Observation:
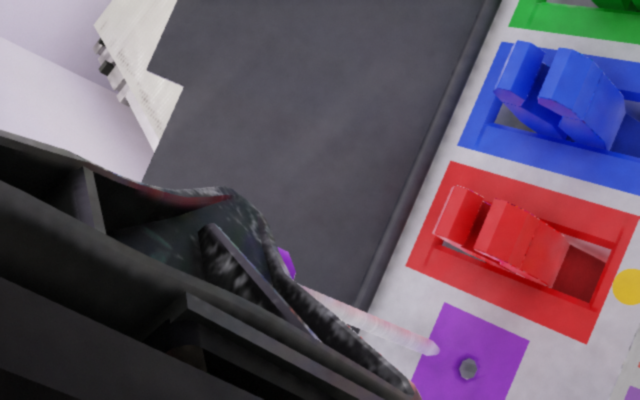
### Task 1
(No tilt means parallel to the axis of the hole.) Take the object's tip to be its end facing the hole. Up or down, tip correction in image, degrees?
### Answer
Up 4°
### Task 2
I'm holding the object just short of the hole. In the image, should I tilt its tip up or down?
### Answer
Up
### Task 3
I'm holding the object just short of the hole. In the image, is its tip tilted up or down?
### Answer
Down
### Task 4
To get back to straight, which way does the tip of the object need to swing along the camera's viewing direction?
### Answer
Away from the camera
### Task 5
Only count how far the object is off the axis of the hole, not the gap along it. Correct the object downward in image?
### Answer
Yes
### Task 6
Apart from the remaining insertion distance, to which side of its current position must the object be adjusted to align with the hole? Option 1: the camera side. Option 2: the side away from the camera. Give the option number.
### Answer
1
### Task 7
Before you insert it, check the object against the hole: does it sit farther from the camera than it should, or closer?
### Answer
Farther
